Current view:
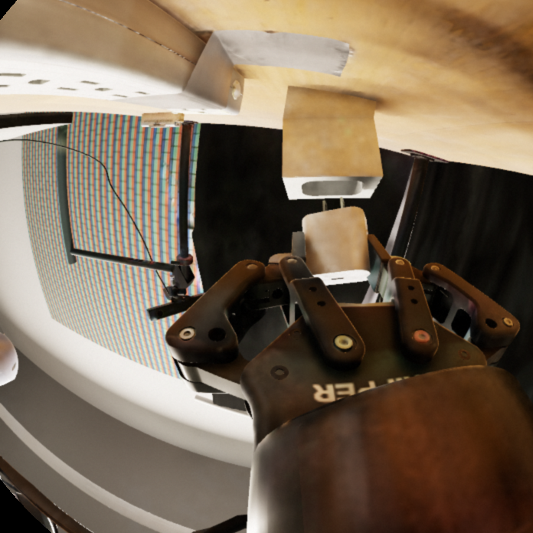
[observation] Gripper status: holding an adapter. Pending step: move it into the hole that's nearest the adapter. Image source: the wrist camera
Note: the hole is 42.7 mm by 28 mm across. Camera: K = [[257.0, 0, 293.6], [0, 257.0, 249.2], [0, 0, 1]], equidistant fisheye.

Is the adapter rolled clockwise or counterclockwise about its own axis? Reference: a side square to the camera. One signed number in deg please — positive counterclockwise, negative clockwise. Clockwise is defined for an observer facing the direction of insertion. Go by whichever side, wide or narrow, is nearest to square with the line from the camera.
14
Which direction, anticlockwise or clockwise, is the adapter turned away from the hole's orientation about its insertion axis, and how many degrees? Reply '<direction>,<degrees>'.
anticlockwise,19
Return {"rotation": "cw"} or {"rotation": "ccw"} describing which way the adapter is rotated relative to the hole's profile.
{"rotation": "ccw"}
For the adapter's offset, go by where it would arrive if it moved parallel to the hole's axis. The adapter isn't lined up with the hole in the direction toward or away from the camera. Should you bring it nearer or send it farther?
Nearer
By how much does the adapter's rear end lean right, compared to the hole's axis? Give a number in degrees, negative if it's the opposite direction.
1
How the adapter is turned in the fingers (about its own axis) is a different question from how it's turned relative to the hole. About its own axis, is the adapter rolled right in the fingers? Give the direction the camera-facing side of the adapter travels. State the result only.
no
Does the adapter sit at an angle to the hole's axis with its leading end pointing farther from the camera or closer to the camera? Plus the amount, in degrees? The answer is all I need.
14° farther
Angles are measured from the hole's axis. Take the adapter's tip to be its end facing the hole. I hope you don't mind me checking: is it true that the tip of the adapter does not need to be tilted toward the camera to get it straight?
No
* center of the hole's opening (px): (332, 188)
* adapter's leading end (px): (333, 199)
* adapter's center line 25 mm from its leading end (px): (335, 231)
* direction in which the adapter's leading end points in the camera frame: [0.01, -0.93, 0.38]
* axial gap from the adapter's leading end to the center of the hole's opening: 6.0 mm
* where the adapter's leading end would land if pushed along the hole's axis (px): (332, 192)
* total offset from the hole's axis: 6.4 mm
